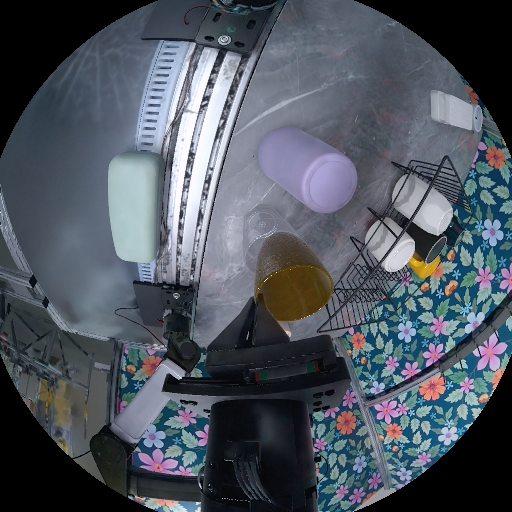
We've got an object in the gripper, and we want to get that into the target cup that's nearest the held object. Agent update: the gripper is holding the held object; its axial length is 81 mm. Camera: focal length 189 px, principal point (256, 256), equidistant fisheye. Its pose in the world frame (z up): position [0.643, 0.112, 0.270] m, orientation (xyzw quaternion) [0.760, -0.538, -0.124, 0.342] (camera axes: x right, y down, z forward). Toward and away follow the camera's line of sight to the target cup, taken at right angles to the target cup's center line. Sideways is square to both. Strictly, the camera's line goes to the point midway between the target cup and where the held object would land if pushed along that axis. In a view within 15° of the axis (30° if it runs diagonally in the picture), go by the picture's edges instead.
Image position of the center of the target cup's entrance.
(274, 256)
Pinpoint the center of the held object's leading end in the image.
(281, 248)
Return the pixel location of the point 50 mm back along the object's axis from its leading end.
(289, 275)
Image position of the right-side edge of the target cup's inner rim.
(302, 245)
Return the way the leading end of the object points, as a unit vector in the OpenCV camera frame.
[-0.05, -0.56, 0.82]
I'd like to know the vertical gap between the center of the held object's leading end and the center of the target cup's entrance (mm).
11 mm
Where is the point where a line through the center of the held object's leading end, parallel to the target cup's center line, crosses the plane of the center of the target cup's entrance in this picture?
(278, 243)
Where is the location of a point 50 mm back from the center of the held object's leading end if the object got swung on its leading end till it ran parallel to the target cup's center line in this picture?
(294, 279)
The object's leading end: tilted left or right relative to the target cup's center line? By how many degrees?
Right, 4°
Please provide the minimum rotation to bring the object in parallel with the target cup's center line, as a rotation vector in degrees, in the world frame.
[9, -4, 0]
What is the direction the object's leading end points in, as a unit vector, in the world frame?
[-0.07, -0.16, -0.98]
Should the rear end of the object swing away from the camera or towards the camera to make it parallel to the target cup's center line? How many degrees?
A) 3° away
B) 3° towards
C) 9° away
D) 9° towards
C
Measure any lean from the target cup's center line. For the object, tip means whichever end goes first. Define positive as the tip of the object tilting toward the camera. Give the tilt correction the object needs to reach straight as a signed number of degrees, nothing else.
9
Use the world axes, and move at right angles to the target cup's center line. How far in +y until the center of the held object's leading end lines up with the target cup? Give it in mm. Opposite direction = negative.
-5
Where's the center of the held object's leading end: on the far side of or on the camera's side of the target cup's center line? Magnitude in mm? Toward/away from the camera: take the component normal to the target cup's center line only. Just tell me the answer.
Camera's side, 19 mm
